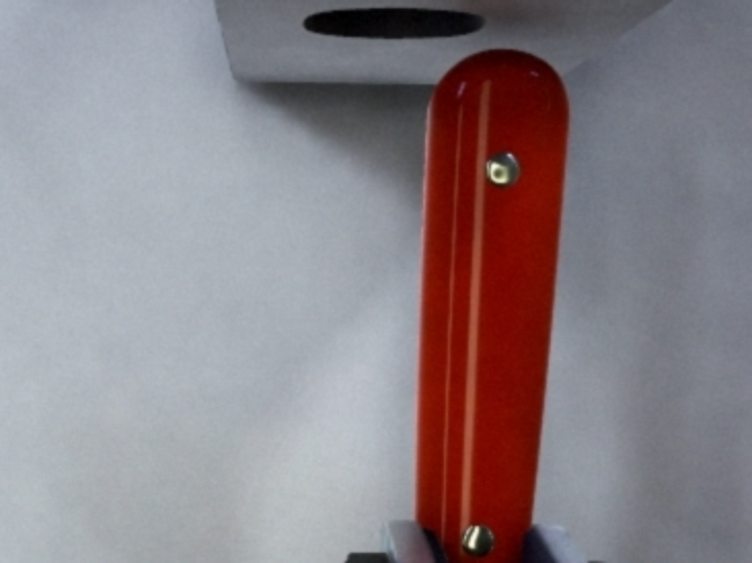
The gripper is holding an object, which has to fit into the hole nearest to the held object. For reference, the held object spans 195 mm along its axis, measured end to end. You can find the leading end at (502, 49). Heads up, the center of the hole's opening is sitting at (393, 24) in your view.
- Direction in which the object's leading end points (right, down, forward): [0.04, -0.99, -0.12]
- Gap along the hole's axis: 3.4 mm
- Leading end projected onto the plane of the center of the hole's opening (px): (503, 24)
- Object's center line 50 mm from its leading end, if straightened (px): (483, 412)
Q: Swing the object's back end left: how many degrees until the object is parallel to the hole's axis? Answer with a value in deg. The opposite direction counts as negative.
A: -1
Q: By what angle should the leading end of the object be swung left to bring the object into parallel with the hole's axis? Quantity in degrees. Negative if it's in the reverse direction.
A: 1
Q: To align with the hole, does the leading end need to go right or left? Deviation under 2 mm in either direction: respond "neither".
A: Left
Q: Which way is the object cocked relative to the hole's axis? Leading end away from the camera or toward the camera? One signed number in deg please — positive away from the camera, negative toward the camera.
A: 0
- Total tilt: 1°
